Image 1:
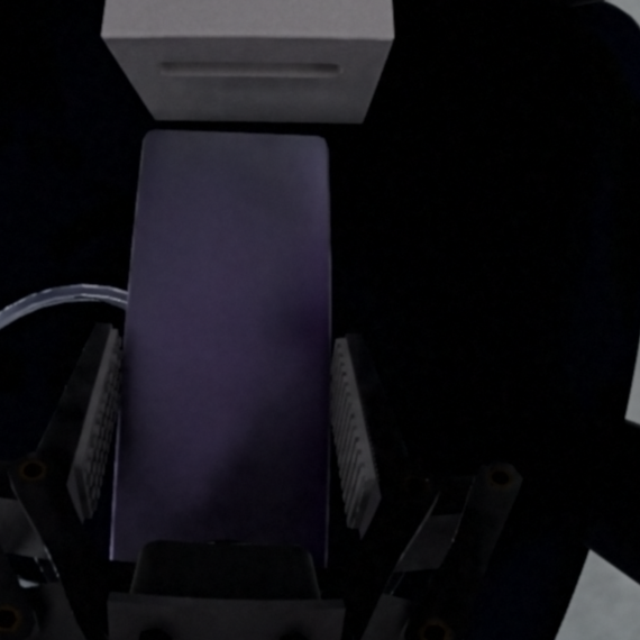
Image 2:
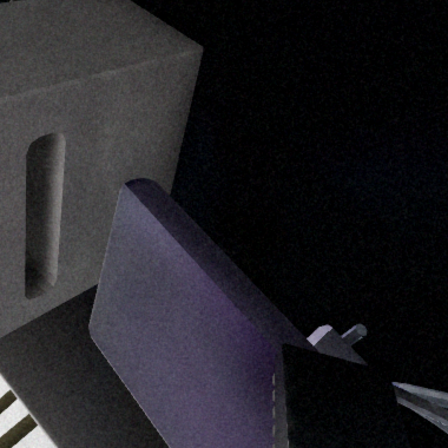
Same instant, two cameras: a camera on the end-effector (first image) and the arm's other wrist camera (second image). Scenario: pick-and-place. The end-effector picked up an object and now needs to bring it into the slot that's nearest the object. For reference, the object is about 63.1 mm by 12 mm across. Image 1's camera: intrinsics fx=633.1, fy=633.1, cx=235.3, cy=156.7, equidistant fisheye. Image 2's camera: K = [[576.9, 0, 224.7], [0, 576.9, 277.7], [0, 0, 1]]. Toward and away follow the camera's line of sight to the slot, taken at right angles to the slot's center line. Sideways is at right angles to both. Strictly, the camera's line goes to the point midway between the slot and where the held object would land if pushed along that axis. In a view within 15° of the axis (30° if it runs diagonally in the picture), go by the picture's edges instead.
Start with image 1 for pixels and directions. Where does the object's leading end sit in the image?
[236, 135]
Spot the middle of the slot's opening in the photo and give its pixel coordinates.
[247, 69]
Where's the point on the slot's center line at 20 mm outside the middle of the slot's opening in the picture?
[245, 126]
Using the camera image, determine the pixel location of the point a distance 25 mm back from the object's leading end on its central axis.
[233, 203]
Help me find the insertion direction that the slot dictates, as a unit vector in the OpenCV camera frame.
[0.04, -0.97, 0.24]
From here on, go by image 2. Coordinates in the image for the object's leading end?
[114, 258]
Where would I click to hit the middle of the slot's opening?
[43, 225]
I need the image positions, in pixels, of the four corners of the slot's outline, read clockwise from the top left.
[26, 141], [66, 128], [56, 287], [24, 303]
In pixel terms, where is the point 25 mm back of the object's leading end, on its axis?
[159, 313]
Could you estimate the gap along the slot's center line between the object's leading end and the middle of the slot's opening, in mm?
20.2
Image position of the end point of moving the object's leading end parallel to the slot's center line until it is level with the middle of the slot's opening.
[71, 221]
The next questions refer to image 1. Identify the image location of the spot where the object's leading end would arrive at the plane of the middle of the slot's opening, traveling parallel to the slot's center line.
[238, 81]
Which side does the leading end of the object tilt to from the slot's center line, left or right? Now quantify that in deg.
0°
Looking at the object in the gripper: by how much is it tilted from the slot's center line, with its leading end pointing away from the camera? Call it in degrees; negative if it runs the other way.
11
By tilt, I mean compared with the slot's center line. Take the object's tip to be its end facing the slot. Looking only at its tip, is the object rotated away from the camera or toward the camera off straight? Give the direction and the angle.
Away from the camera, 11°
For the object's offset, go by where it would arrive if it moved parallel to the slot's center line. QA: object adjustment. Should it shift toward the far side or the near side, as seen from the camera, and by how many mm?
Near side, 11.1 mm
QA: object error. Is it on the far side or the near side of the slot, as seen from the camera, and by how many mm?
Far side, 11.1 mm
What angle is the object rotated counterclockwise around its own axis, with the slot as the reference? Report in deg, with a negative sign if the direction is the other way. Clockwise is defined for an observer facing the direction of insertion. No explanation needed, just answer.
-5
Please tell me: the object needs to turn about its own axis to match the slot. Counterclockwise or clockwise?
Counterclockwise
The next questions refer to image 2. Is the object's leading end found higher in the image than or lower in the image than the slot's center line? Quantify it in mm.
6.6 mm higher
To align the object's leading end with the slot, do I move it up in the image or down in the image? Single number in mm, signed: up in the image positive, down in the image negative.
-6.6
